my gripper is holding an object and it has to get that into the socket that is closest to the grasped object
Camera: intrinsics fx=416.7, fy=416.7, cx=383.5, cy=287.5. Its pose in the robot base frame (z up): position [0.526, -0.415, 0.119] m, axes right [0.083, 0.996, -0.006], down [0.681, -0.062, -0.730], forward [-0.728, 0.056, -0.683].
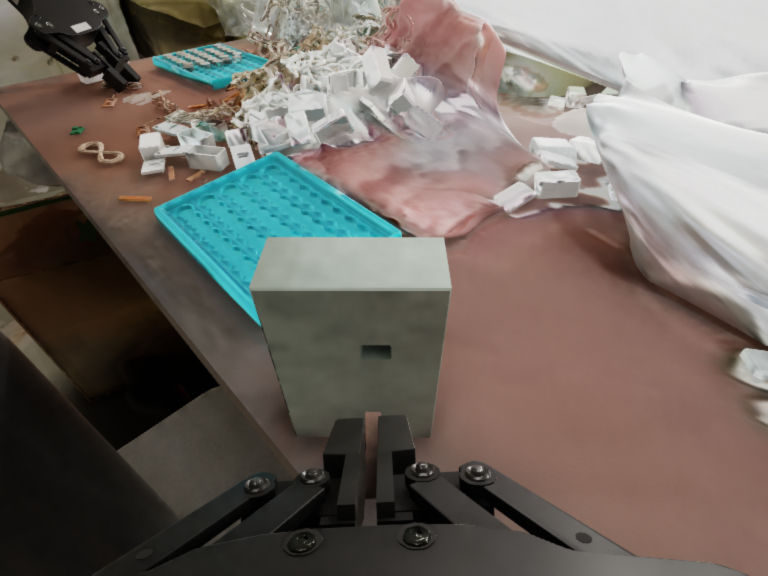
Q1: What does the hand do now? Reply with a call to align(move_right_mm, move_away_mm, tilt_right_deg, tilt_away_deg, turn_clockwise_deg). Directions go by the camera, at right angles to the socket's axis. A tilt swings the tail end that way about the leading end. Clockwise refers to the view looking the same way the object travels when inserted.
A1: align(0.2, -7.3, -2, -11, -7)
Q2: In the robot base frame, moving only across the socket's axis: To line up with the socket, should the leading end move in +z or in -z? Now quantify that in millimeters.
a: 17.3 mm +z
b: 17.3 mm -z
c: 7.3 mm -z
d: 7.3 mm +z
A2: d
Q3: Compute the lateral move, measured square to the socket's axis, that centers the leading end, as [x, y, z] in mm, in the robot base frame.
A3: [0.0, 0.5, 7.3]
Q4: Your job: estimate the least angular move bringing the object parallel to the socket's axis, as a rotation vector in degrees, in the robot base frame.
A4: [-1, -11, -2]
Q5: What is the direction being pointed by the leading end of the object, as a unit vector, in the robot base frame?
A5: [-0.98, 0.07, 0.19]
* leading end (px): (372, 412)
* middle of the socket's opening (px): (375, 352)
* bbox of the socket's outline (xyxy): [359, 345, 391, 359]
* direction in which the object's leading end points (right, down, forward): [-0.02, -0.81, 0.59]
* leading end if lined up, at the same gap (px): (373, 398)
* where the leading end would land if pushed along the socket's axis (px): (374, 367)
